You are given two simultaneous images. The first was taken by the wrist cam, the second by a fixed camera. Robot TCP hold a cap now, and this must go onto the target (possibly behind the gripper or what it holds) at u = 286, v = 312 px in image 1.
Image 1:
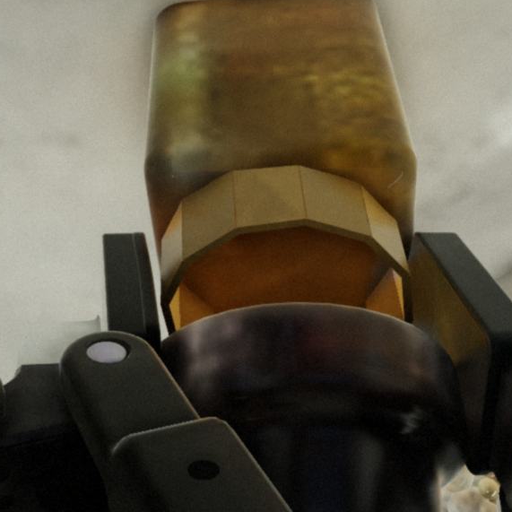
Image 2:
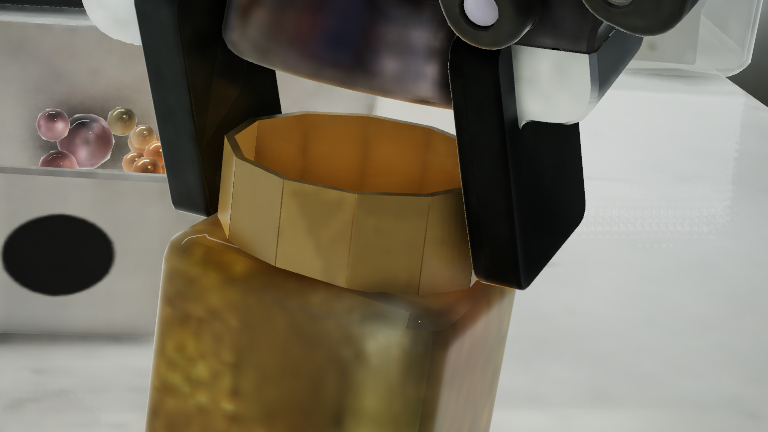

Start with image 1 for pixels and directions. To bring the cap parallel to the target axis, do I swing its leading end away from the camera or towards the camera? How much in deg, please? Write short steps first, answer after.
If it were straight, the cap would be seen about 50° from end-on
It's seen about 61° from end-on
Its back end leans 61 - 50 = 11° away from the camera, so its leading end points towards the camera
Final answer: 11 degrees away

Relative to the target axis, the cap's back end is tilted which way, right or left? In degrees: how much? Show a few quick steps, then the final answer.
Leading end at (292, 373)
20 mm back along its center line: (302, 503)
If it were straight, that would be at (305, 489)
The difference has a component of 4.8 px left
At about 7.46 px/mm, that's 4.8 / 7.46 = 0.6 mm
Its back end leans asin(0.6 / 20) = 2° that way, so its leading end points right
Final answer: 2 degrees left

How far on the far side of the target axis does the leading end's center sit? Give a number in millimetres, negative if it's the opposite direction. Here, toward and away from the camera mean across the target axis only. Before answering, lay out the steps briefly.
Image 1: leading end at (292, 373), target at (286, 312)
Image 2: leading end at (379, 83), target at (362, 151)
Let g be the gap along the axis, d the offset away from image 1's camera, and s the offset to the right in image 1
s ≈ -0.2 mm
In image 1 it looks 9.1 mm out along the axis: 0.73 g + 0.68 d = 9.1
In image 2 it looks 9.8 mm out along the axis: 0.96 g + 0.28 d + 0.09 s = 9.8
Solving: g = 9.2 mm, d = 3.5 mm
Final answer: 3.5

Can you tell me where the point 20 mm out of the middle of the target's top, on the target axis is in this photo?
(298, 417)

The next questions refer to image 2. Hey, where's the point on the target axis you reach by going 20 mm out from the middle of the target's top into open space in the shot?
(378, 13)

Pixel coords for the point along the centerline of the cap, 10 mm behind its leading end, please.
(393, 13)

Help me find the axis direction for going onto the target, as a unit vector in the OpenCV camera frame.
[-0.11, 0.94, 0.32]

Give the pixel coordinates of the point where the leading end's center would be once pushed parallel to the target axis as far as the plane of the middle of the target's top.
(371, 146)

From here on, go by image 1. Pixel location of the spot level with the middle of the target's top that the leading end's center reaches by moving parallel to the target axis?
(287, 327)
